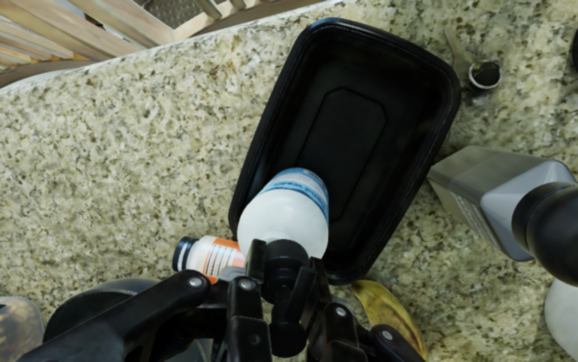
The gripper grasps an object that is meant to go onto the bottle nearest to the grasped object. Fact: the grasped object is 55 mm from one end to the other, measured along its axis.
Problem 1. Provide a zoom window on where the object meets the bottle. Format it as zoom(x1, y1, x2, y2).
zoom(170, 142, 390, 362)
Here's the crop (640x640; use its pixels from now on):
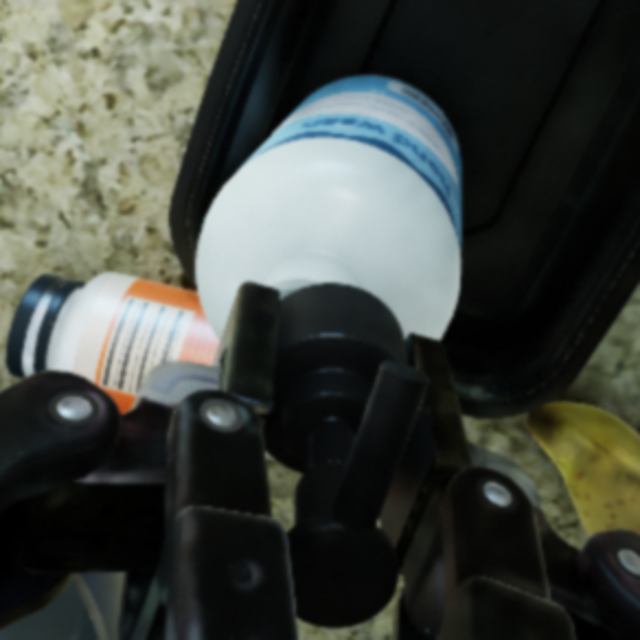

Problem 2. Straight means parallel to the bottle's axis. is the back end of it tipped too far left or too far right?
right

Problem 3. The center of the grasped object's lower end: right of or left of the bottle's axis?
Right

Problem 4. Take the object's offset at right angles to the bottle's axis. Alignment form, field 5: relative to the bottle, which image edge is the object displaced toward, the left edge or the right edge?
Right edge

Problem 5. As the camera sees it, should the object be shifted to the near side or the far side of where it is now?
the far side

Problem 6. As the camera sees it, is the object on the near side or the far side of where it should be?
the near side

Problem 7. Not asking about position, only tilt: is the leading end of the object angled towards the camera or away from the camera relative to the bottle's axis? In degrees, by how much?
2.5° towards

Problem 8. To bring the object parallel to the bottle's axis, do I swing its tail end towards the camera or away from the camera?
Towards

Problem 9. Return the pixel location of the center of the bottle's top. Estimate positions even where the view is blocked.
x=301, y=332

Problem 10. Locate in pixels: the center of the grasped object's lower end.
x=330, y=348

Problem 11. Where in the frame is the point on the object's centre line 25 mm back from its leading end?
x=332, y=433

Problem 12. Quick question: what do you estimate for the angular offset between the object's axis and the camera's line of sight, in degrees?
31.3

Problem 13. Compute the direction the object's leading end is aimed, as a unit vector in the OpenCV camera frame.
[-0.03, -0.28, 0.96]

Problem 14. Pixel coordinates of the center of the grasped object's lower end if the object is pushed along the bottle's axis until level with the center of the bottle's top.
x=344, y=305
